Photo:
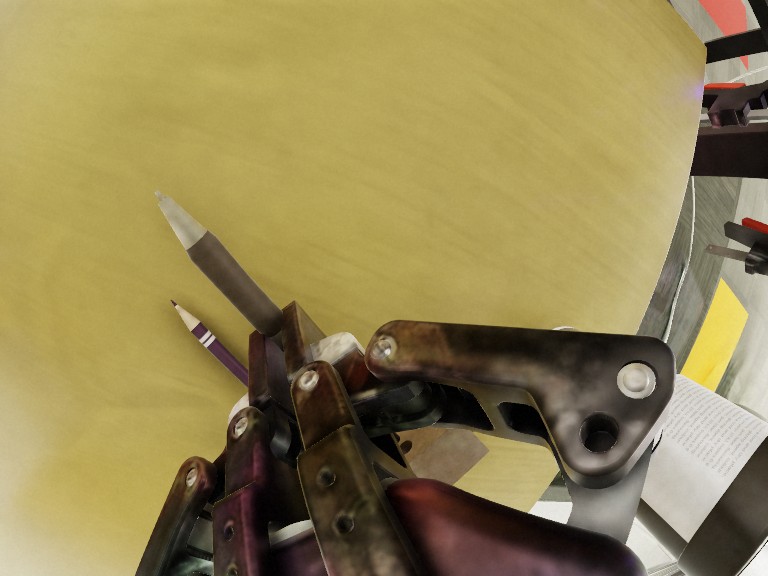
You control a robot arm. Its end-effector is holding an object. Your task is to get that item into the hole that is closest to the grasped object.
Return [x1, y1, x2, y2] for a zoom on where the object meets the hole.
[340, 380, 440, 480]
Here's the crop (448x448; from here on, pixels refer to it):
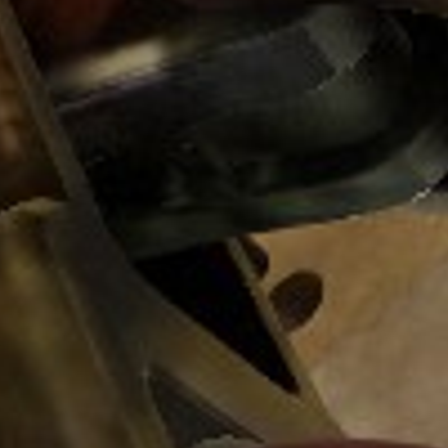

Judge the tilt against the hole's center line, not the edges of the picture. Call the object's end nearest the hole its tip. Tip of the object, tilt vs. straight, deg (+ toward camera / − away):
-16°

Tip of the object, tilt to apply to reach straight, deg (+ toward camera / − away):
16°

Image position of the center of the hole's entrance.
x=291, y=303

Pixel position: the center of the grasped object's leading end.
x=247, y=269

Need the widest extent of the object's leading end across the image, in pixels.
53 px

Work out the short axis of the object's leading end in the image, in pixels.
41 px

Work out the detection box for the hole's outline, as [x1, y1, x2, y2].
[259, 270, 324, 336]

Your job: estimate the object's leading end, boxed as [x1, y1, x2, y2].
[224, 246, 271, 293]

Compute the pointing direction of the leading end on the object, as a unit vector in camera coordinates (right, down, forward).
[0.48, 0.69, 0.53]

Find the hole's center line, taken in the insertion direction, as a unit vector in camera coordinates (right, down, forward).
[0.62, 0.73, 0.29]

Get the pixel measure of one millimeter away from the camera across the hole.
5.7

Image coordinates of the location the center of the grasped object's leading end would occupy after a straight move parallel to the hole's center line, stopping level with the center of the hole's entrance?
x=281, y=299
